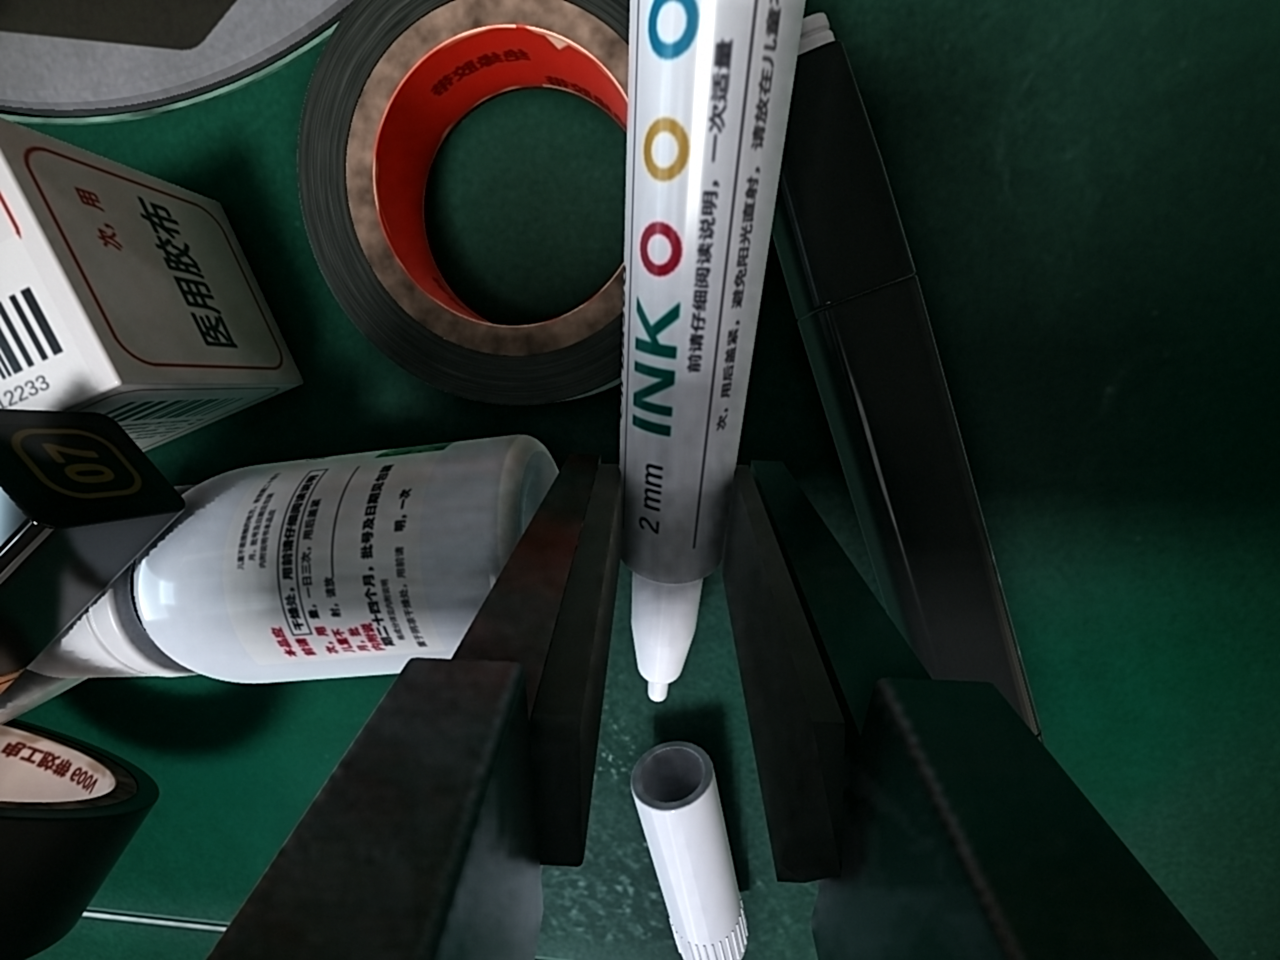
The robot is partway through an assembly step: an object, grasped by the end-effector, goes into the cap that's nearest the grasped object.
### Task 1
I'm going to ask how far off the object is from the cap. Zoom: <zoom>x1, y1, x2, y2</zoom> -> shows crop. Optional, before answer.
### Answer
<zoom>540, 540, 850, 850</zoom>
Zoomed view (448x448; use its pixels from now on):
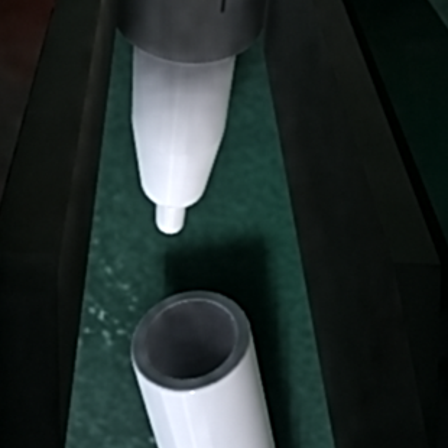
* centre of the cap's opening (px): x=189, y=337
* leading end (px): x=169, y=227
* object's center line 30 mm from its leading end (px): x=186, y=32
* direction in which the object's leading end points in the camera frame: [-0.04, 0.85, 0.52]
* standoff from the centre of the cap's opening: 14 mm
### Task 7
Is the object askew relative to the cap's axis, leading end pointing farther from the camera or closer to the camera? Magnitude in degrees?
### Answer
farther, 15 degrees
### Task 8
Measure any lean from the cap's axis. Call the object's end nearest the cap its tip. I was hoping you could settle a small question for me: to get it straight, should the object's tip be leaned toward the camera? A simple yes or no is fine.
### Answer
Yes
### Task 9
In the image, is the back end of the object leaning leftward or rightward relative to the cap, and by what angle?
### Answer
Rightward, 12°
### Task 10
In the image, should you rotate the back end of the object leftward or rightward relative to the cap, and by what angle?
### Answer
Leftward, 12°
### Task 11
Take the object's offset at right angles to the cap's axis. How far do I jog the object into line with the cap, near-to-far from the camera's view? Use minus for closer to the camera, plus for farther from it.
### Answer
-3 mm
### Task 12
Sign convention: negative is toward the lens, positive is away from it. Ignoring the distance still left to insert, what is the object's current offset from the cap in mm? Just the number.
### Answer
3
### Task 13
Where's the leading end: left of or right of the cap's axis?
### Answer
right
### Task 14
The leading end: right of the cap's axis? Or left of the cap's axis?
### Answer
right
